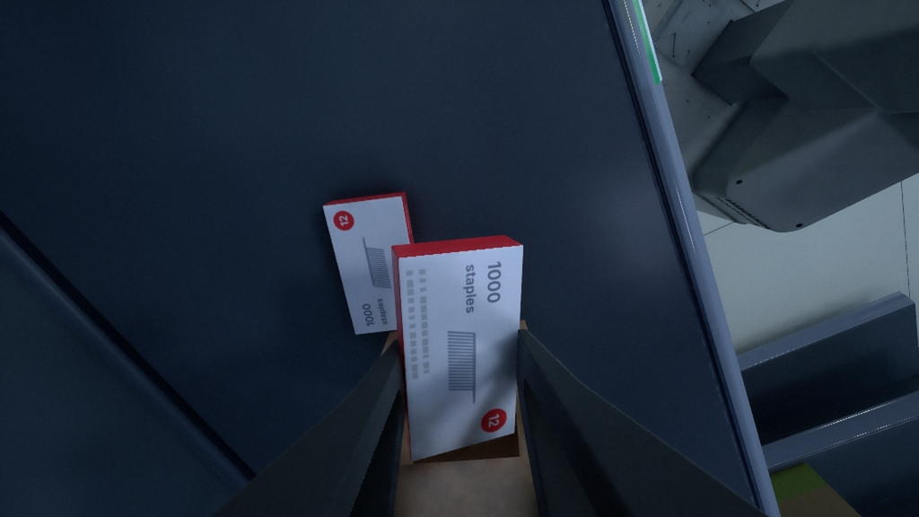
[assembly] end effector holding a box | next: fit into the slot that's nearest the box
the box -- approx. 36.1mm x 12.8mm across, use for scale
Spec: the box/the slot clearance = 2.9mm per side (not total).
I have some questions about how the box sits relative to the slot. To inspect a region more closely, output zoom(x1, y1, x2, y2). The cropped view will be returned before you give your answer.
zoom(230, 117, 630, 517)
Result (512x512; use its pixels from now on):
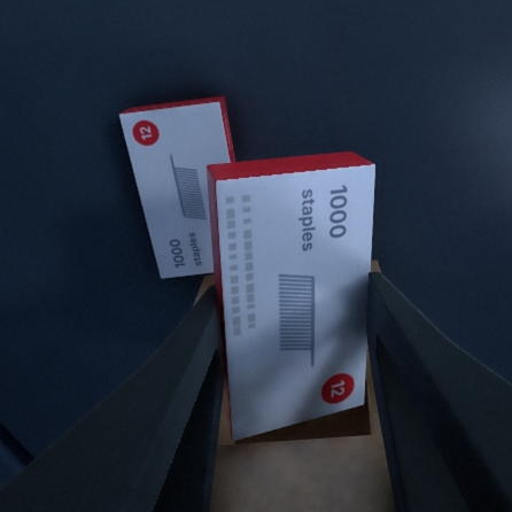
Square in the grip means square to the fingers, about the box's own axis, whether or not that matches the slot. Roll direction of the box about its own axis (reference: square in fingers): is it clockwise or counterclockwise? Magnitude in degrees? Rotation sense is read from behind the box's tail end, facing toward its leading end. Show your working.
Across its leading end, its midline runs from [227, 422] to [354, 388]
Square in the fingers, that would run from [226, 406] to [360, 403]
So it's rolled about 17° counterclockwise
So: counterclockwise, 17 degrees
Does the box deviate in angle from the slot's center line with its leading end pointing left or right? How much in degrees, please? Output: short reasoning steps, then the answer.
Leading end at [293, 404]
50 mm back along its center line: [291, 235]
If it were straight, that would be at [269, 239]
The difference has a component of 23.0 px right
At about 4.27 px/mm, that's 23.0 / 4.27 = 5.4 mm
Its tail end leans asin(5.4 / 50) = 6° that way, so its leading end points left
So: left, 6 degrees
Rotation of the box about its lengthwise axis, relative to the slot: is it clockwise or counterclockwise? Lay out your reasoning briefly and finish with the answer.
Across its leading end, its midline runs from [227, 422] to [354, 388]
Matched to the slot, that would run from [226, 404] to [360, 405]
So it's rolled about 20° counterclockwise
So: counterclockwise
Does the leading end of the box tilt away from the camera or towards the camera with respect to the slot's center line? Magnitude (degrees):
towards, 1 degree
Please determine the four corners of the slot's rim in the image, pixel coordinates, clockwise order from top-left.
[223, 389], [366, 378], [376, 434], [211, 445]
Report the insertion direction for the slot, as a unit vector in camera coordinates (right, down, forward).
[0.11, 0.94, 0.33]
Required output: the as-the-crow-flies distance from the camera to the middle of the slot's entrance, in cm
13.7 cm
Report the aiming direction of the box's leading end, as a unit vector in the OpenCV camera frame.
[0.01, 0.95, 0.30]
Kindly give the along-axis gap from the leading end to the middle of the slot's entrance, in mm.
2.1 mm
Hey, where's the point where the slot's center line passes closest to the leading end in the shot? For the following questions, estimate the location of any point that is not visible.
[293, 404]
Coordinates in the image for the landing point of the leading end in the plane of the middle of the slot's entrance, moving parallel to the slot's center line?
[294, 410]
